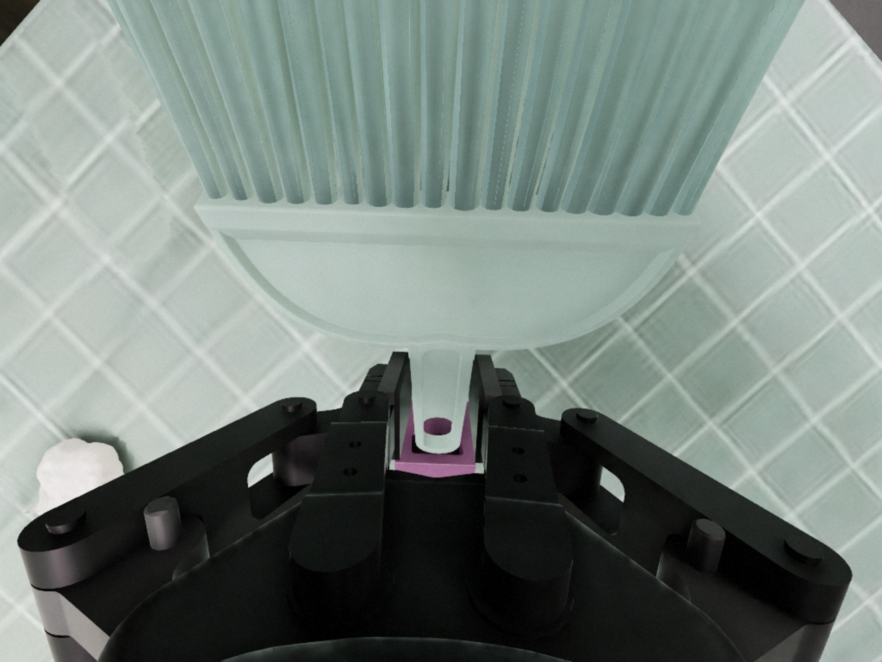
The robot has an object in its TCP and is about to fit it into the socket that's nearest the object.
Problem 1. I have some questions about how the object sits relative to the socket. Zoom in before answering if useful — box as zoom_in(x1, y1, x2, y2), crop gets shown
zoom_in(300, 280, 530, 510)
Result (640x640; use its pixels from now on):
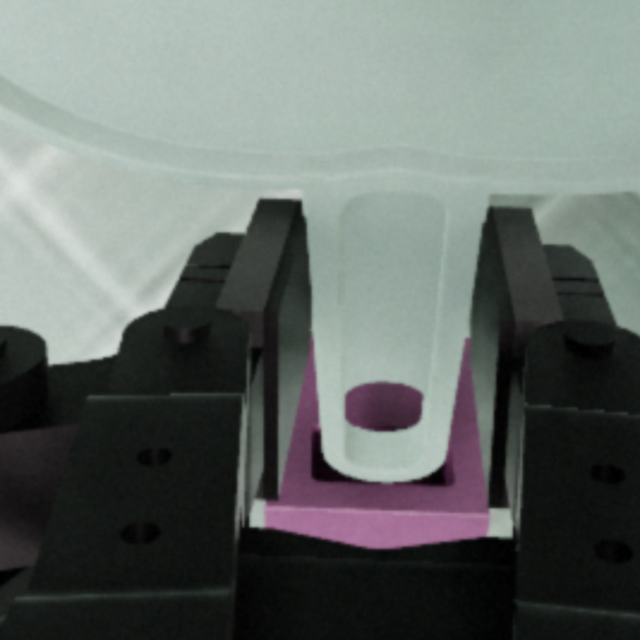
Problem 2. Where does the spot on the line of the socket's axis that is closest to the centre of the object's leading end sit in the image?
(382, 445)
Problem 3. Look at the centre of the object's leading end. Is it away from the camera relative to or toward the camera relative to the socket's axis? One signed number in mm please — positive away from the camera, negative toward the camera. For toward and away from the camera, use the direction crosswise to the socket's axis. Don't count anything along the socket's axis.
-3.8
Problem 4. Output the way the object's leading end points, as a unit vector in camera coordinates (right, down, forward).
[-0.03, 0.65, 0.76]
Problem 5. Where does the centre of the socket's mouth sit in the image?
(382, 454)
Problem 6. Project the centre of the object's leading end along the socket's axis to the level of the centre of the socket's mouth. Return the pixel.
(380, 471)
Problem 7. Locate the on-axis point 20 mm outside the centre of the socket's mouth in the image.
(387, 376)
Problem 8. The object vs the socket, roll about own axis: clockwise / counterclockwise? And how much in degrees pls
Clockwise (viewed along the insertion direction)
clockwise, 1 deg
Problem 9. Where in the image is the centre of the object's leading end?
(380, 462)
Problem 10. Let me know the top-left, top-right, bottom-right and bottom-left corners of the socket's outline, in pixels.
(313, 423), (452, 428), (454, 486), (308, 481)
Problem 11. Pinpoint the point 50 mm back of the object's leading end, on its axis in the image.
(389, 300)
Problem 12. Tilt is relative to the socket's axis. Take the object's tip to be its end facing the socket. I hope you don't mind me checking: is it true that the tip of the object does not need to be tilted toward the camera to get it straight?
No
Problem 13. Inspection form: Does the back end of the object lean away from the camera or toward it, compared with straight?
The back end leans 12° toward the camera.
